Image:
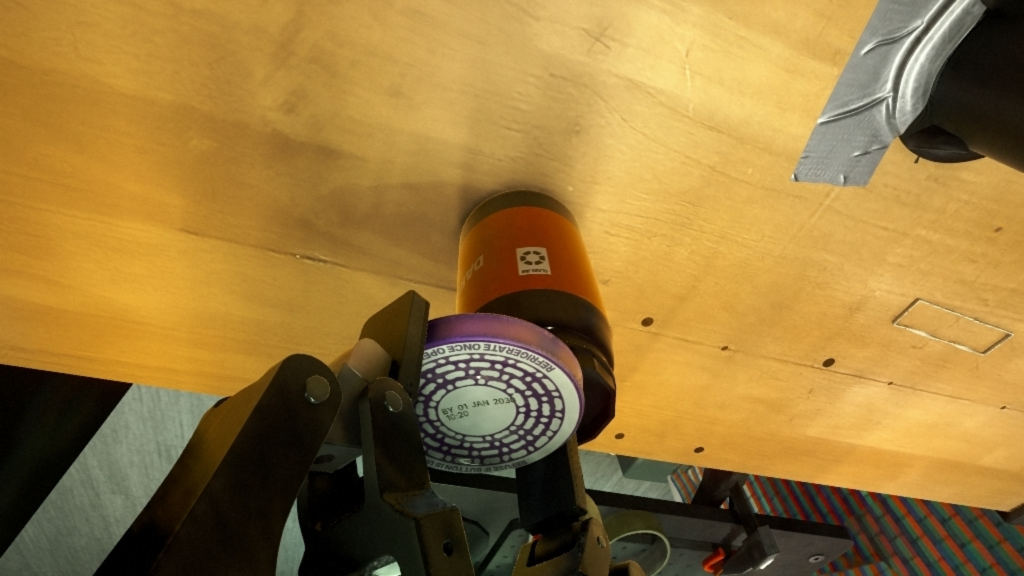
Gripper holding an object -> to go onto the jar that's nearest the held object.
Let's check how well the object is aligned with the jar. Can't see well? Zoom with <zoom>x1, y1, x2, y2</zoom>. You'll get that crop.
<zoom>130, 36, 670, 576</zoom>
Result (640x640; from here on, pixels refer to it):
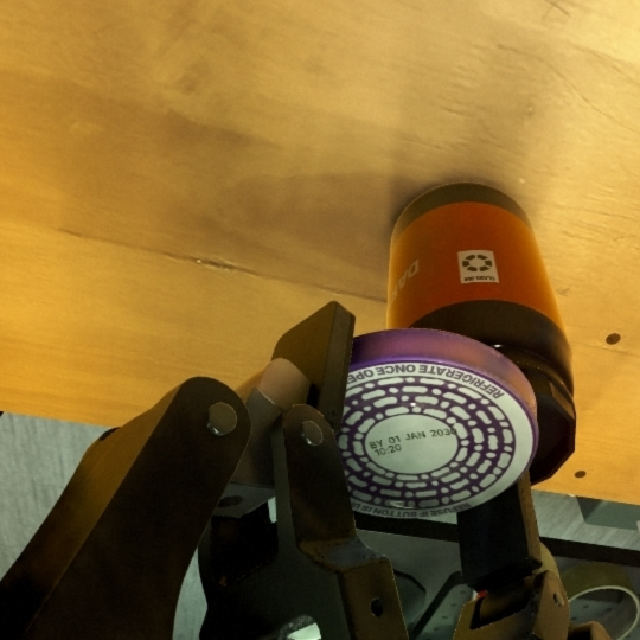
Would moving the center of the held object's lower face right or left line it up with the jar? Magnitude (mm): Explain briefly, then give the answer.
Leading end at [411, 420], jar at [488, 446]
Gap along the axis ≈ 18.7 mm
Pushed straight on, it lands at [411, 371]
Its miss has a component of 70.9 px left
Scale that way ≈ 3.18 px/mm
Offset = 70.9 / 3.18 = 22.3 mm
=> 22.3 mm right
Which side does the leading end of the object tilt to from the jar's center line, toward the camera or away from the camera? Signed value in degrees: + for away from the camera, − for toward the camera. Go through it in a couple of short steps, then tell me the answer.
If it were straight, the object would be seen about 49° from end-on
It's seen about 50° from end-on
Its tail end leans 50 - 49 = 1° away from the camera, so its leading end points toward the camera
=> -1
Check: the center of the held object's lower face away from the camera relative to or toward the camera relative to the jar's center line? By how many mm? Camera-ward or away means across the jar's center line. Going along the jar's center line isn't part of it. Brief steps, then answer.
Leading end at [411, 420], jar at [488, 446]
Gap along the axis ≈ 18.7 mm
Pushed straight on, it lands at [411, 371]
Its miss has a component of 80.5 px toward the camera
Scale that way ≈ 2.14 px/mm
Offset = 80.5 / 2.14 = 37.6 mm
=> 37.6 mm toward
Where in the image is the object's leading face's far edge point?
[422, 492]
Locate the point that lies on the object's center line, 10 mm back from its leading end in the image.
[411, 451]
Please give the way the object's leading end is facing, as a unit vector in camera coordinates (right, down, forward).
[-0.04, -0.62, 0.78]
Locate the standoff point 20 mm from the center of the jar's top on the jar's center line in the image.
[495, 499]
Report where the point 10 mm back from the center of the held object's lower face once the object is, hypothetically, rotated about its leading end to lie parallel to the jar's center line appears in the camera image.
[411, 450]
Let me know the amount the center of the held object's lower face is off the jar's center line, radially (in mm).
43.7
